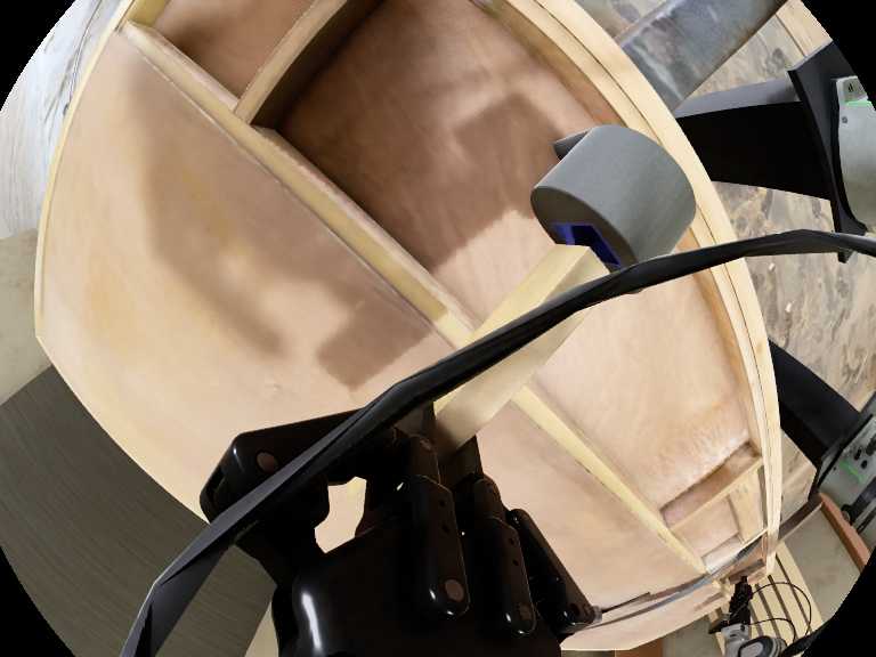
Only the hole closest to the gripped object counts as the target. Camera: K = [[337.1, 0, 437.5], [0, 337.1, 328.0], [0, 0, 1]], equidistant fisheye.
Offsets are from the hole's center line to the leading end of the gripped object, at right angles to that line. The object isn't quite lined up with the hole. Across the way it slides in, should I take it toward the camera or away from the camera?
toward
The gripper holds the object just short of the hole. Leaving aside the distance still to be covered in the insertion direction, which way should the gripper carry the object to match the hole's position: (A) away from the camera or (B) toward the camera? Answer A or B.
B
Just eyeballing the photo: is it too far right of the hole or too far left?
It's too far right.
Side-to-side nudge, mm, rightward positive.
-5 mm
